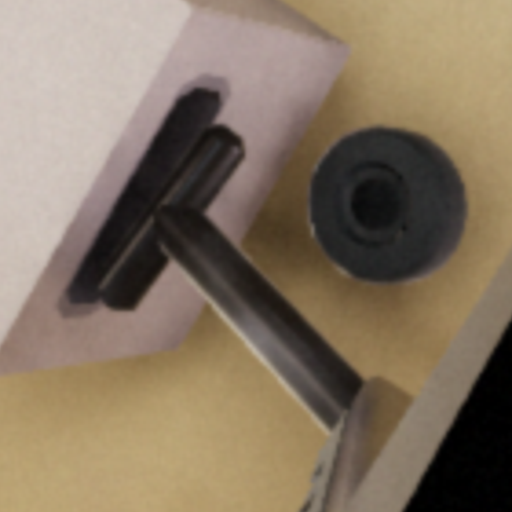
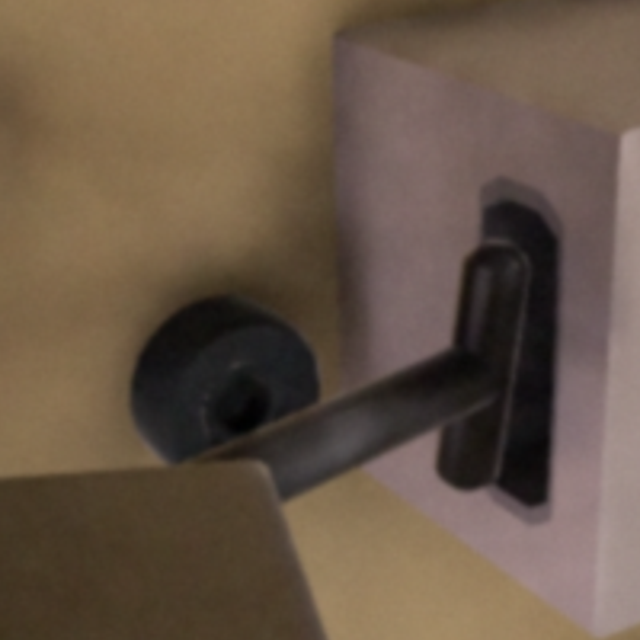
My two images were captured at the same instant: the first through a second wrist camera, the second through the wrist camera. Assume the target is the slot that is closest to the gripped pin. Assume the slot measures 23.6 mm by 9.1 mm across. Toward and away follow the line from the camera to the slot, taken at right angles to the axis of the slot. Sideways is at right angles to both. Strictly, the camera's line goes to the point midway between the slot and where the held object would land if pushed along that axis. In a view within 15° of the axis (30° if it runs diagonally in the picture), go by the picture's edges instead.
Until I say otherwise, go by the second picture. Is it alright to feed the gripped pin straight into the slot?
No. Swing the gripped pin's back end 6° toward the top of the picture and 14° away from the viewer, pivoting on its leading end. Turn it 7° anticlockwise, as seen from its back end. Then push it straight in.
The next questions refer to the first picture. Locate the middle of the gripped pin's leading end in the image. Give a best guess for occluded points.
(157, 202)
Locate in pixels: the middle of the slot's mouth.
(145, 197)
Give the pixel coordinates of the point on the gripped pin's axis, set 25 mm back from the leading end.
(322, 380)
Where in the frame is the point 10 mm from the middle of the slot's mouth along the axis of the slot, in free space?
(224, 260)
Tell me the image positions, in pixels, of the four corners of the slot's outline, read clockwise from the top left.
(184, 85), (230, 92), (109, 301), (57, 306)
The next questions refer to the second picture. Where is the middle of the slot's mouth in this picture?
(516, 356)
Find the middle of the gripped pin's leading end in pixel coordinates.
(500, 360)
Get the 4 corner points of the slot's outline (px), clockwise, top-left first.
(482, 187), (560, 220), (548, 521), (477, 474)
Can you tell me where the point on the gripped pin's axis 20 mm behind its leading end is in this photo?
(313, 447)
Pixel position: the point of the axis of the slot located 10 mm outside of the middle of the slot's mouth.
(402, 388)
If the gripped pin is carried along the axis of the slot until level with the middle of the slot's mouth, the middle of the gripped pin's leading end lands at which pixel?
(513, 357)
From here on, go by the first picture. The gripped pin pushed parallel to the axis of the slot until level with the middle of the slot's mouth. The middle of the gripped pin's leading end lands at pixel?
(148, 195)
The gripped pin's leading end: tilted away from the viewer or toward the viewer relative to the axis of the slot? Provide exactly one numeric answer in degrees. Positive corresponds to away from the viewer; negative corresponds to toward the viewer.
14
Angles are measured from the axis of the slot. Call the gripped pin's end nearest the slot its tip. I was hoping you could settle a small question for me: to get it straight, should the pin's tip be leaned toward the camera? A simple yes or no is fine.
Yes
